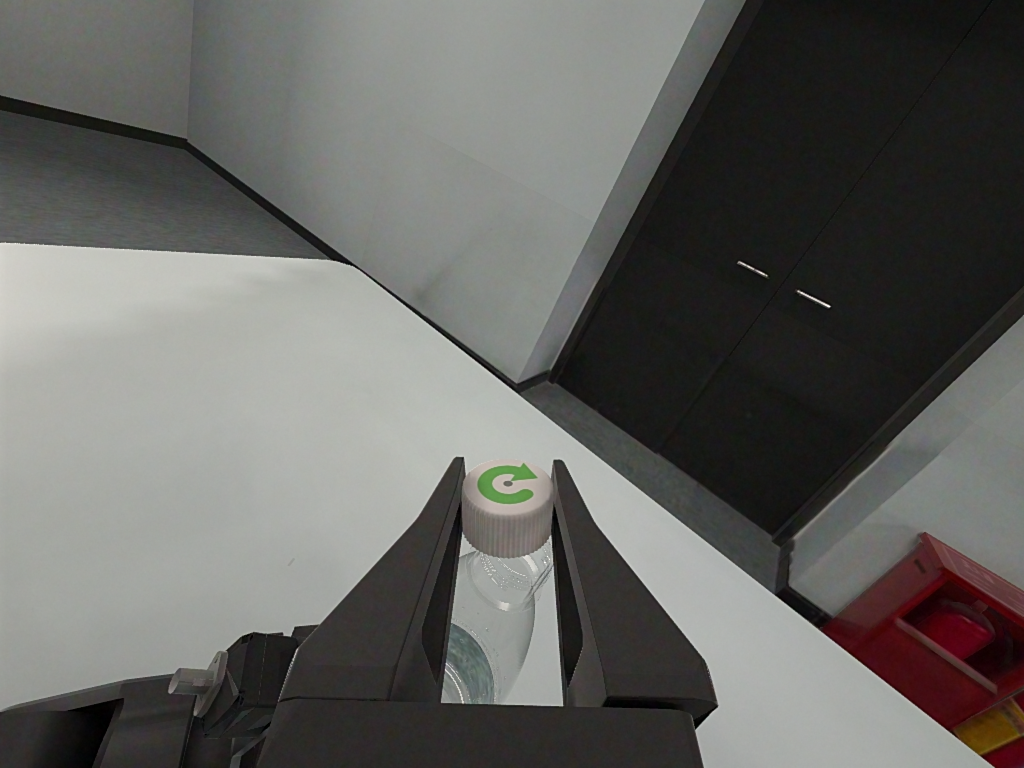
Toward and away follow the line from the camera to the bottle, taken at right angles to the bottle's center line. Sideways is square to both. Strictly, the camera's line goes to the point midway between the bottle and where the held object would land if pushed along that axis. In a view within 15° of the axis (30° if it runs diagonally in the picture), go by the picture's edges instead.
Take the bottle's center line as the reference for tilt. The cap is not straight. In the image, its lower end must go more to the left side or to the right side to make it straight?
left

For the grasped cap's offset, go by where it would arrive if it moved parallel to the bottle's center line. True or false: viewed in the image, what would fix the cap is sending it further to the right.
True

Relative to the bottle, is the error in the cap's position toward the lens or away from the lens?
Toward the lens

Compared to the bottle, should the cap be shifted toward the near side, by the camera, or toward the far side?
Toward the far side, 9.1 mm.

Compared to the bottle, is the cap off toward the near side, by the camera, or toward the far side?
Toward the near side, 9.1 mm.
